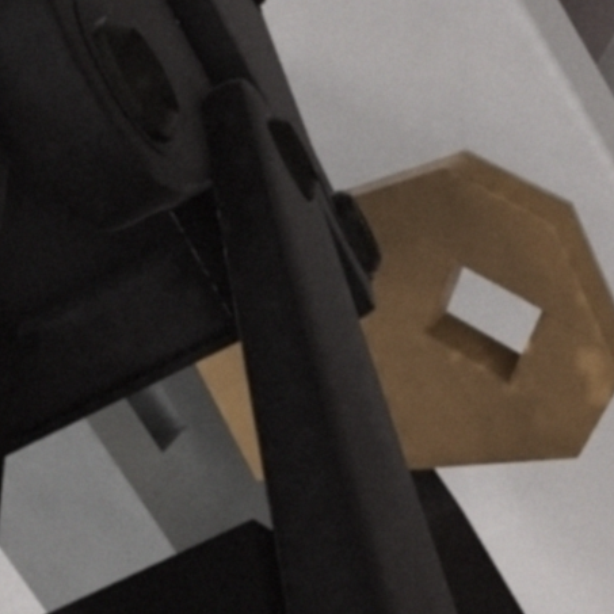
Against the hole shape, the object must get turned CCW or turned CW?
CCW
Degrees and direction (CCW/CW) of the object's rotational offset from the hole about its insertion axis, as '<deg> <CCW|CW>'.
3 CW
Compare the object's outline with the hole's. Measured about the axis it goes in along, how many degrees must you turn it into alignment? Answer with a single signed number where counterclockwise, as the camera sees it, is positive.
+3 degrees
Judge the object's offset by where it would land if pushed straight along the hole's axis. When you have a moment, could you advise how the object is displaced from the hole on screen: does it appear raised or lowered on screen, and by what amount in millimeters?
Lowered, 8.1 mm
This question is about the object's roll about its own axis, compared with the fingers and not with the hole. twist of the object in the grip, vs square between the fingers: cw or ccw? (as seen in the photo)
cw
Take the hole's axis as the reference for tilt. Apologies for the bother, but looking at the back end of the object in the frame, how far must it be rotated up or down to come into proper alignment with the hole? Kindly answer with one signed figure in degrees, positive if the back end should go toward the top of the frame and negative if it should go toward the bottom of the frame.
+6°
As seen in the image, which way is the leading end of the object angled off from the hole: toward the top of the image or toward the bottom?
top
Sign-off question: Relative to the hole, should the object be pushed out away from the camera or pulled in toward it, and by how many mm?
Out away from the camera, 2.1 mm
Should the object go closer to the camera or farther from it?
Farther
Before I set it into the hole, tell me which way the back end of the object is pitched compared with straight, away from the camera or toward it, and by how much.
Toward the camera by 6°
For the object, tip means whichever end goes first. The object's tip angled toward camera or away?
away
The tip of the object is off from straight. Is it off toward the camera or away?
away
